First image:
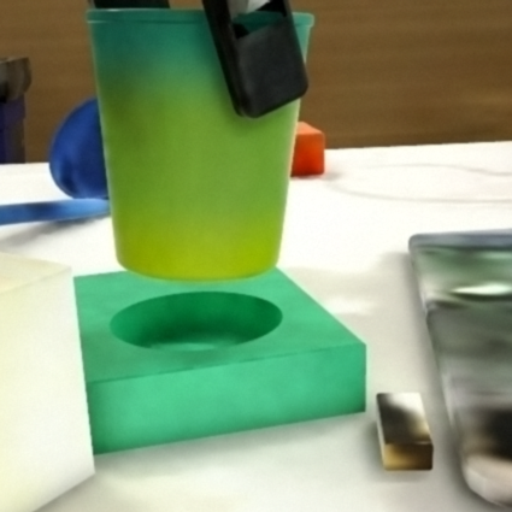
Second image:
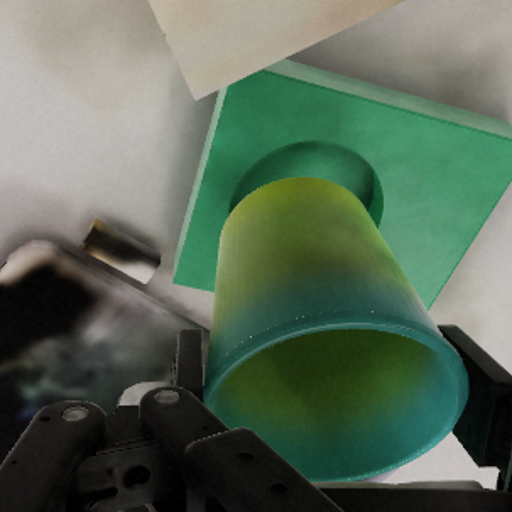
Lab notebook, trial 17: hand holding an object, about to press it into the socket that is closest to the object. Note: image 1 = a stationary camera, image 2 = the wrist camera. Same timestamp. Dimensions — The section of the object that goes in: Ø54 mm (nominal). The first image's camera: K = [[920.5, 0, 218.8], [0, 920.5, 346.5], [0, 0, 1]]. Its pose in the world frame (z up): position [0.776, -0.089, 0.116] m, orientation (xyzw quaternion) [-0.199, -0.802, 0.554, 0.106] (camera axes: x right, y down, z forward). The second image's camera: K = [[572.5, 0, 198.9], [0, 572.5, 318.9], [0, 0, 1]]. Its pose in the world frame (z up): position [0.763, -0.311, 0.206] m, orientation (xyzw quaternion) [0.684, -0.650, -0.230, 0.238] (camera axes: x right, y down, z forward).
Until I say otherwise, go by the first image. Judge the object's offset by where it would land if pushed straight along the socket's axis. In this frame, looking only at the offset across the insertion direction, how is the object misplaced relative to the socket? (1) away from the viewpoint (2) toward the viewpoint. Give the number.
2
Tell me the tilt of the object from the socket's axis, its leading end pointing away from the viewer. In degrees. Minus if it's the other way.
-3
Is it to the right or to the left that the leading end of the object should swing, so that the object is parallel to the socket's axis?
right
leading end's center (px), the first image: (197, 263)
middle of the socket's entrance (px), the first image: (195, 318)
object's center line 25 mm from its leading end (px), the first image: (198, 184)
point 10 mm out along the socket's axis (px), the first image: (194, 290)
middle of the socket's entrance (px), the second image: (305, 215)
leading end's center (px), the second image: (293, 240)
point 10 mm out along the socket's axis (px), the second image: (309, 228)
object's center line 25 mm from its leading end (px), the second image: (303, 287)
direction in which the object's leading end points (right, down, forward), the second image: [0.00, -0.69, 0.73]
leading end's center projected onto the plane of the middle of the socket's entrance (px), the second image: (286, 211)
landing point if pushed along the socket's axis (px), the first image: (201, 325)
